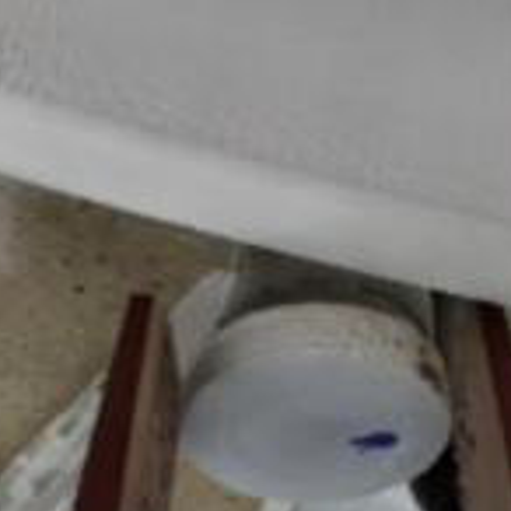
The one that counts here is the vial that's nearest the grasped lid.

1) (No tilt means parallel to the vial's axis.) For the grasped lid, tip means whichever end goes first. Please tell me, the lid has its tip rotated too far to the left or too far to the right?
Too far to the left.

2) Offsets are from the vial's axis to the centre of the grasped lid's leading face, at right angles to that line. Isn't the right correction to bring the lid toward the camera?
No
